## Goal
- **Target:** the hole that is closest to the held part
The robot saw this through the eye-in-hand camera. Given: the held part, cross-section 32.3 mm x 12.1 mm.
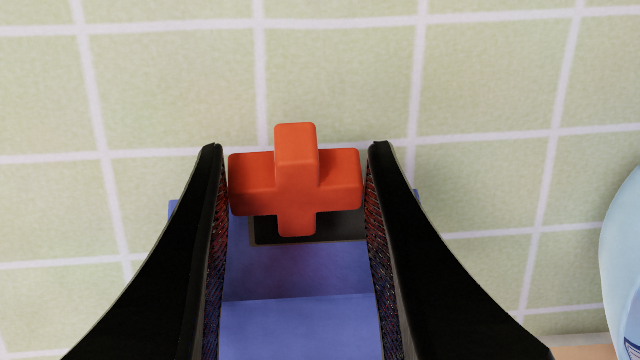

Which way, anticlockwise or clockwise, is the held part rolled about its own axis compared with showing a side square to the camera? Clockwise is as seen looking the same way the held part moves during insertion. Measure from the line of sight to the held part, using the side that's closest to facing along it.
anticlockwise
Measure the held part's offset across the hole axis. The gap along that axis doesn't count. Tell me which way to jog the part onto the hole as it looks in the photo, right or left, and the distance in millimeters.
Right, 5.5 millimeters
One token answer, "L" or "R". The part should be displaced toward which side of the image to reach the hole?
R
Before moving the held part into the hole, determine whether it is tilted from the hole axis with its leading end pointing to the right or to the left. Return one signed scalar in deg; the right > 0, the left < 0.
1
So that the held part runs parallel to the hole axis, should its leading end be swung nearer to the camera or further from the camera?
nearer
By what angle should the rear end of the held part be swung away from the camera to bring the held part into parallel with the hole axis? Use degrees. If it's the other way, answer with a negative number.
8
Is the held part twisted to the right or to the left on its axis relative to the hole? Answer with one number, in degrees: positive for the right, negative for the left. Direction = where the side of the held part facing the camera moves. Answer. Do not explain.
-1
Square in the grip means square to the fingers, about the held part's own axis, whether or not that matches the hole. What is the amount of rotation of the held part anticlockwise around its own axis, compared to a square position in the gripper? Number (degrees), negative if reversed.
2
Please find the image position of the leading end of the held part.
(295, 218)
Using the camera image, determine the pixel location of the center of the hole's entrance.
(316, 222)
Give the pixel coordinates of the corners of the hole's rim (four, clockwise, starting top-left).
(252, 206), (373, 201), (381, 238), (254, 245)
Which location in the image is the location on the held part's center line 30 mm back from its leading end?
(296, 149)
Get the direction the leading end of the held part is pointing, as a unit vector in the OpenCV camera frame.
[-0.03, 0.57, 0.82]
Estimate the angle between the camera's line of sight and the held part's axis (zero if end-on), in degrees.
32°
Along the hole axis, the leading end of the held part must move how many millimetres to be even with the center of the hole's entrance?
1.4 mm
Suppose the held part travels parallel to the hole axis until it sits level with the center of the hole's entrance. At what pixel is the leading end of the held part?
(295, 221)
